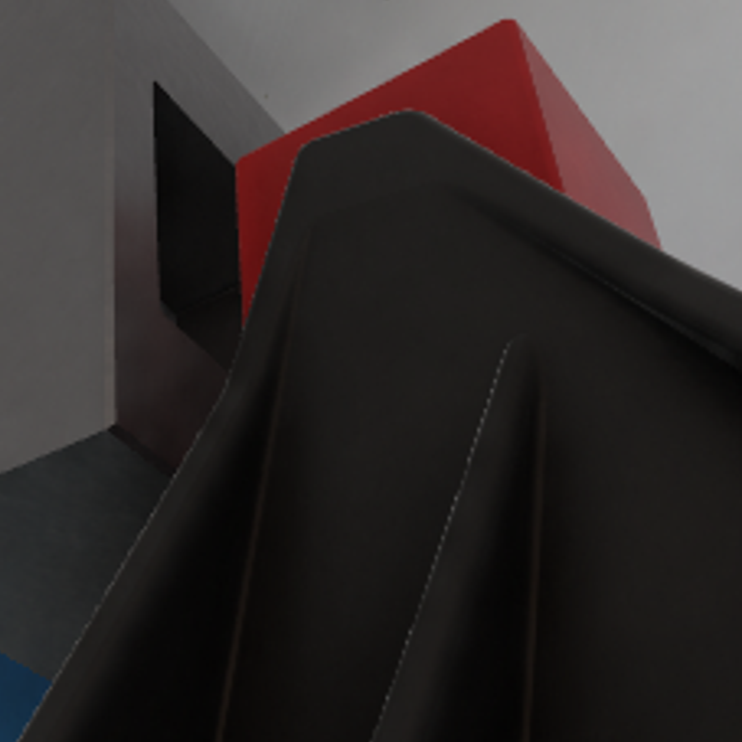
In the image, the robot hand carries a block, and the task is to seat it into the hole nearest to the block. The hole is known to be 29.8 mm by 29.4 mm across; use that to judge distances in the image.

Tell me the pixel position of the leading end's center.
(325, 355)
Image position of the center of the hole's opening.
(246, 275)
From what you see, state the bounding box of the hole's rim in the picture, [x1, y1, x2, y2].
[152, 77, 344, 473]
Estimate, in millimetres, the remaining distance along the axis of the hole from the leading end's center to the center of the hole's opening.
4 mm
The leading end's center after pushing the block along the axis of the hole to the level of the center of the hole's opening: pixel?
(285, 373)
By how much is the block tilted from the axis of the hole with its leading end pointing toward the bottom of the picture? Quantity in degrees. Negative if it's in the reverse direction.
0
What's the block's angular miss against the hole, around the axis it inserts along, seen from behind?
2 degrees clockwise
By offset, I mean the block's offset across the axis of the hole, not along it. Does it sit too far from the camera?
No.
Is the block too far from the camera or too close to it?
Too close to the camera, by 2 mm.
